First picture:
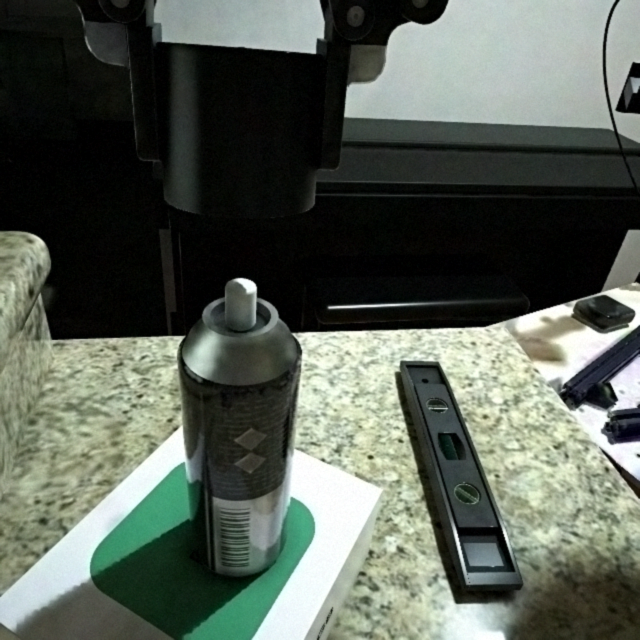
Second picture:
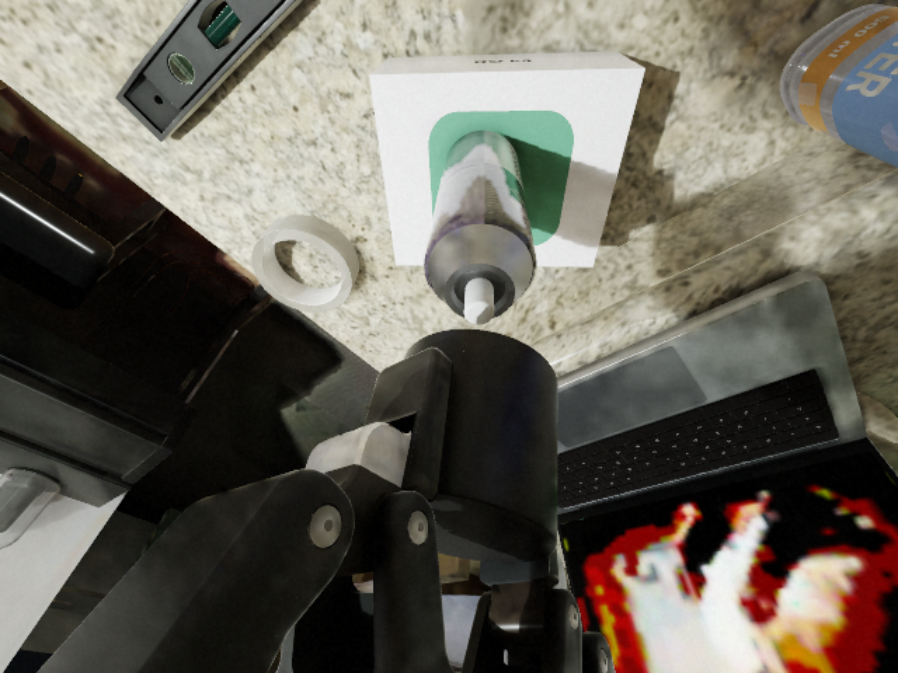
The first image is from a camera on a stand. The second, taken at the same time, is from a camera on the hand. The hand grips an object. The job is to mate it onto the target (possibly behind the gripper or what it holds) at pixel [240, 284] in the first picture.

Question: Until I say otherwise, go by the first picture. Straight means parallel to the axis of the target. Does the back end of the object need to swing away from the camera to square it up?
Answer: No
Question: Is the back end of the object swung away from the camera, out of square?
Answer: Yes
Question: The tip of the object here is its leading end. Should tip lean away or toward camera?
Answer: away
